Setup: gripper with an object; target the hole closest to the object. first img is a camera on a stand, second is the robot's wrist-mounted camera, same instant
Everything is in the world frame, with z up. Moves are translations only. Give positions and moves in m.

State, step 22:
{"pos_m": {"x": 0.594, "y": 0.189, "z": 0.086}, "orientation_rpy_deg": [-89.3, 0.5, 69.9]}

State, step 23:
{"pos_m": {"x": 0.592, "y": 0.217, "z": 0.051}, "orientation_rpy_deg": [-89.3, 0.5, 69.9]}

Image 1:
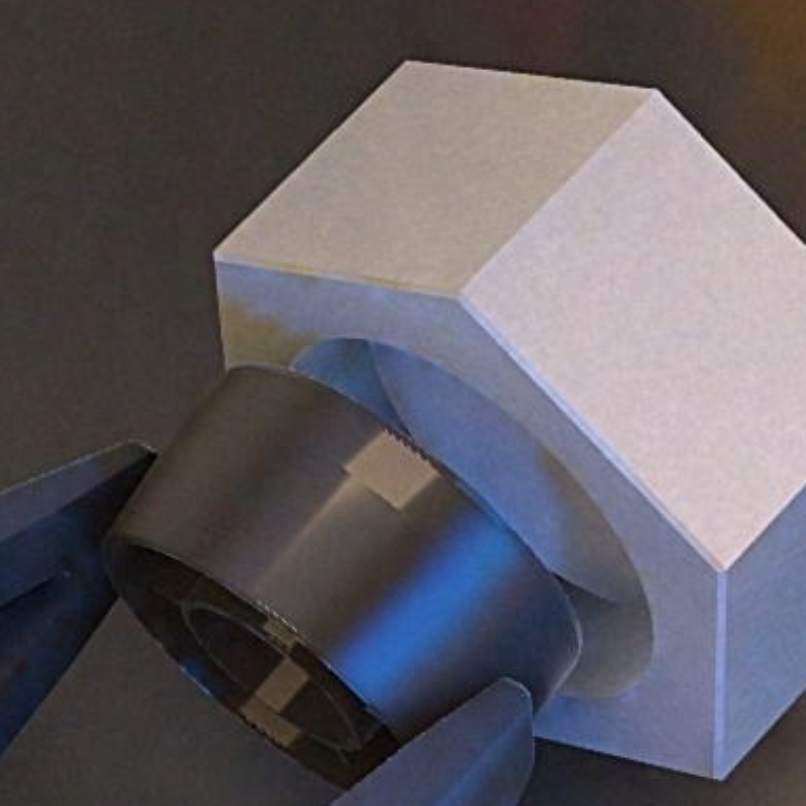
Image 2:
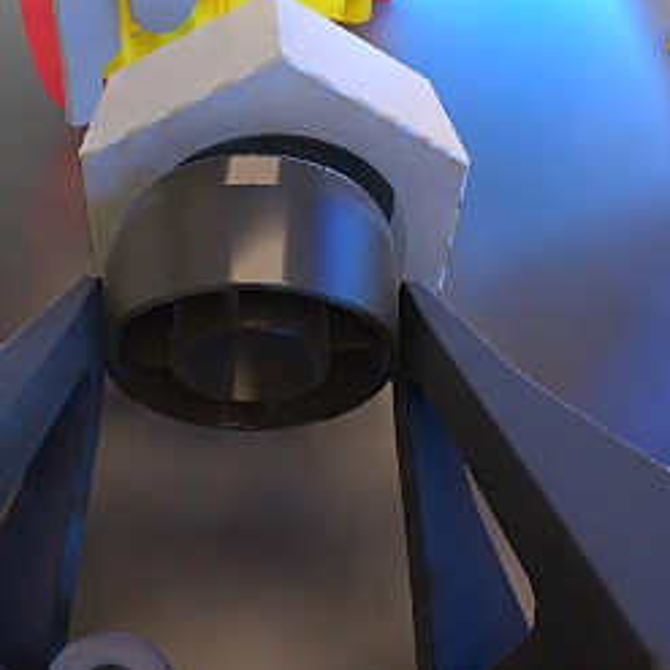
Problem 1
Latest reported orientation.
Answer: [-89.3, 0.5, 69.9]

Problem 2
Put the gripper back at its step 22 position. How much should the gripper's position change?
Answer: {"x": 0.002, "y": -0.028, "z": 0.035}
